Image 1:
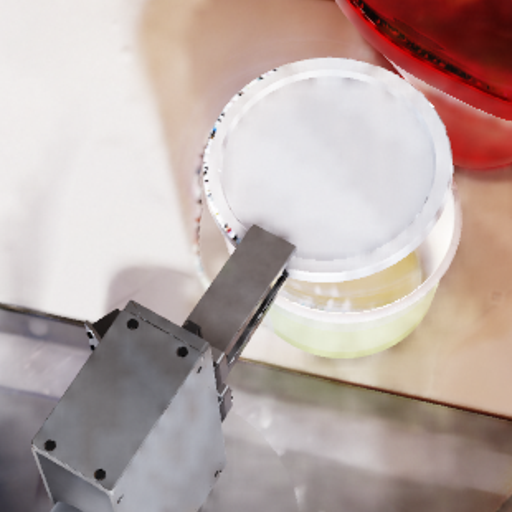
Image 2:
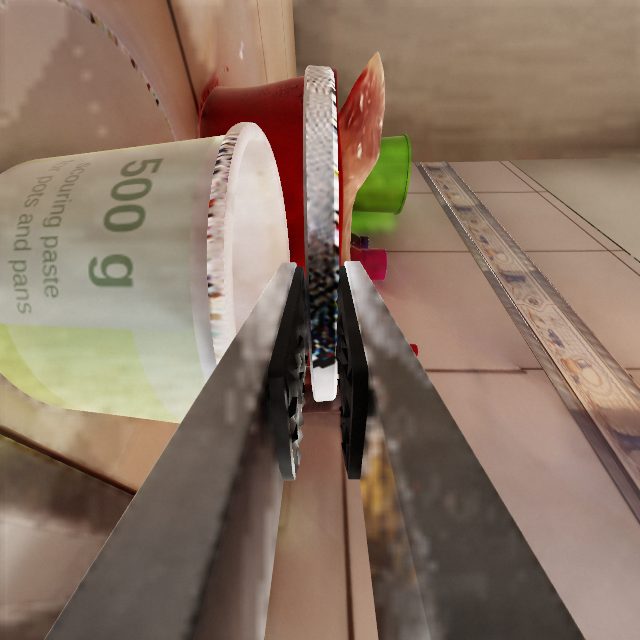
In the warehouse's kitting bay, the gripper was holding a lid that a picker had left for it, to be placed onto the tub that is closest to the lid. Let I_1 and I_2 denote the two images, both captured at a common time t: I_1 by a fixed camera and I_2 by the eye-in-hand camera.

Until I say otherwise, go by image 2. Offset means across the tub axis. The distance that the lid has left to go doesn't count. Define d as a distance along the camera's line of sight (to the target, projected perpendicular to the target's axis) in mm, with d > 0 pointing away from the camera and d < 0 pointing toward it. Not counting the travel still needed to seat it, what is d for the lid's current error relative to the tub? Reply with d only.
4.9

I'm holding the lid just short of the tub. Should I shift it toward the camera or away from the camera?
I should shift it toward the camera.

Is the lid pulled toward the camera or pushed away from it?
pushed

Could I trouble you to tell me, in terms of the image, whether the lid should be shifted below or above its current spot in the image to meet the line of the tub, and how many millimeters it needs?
Below, 16.0 mm

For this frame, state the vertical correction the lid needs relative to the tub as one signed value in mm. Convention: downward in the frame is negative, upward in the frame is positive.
-16.0 mm

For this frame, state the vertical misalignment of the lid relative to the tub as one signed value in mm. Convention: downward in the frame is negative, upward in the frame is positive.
+16.0 mm
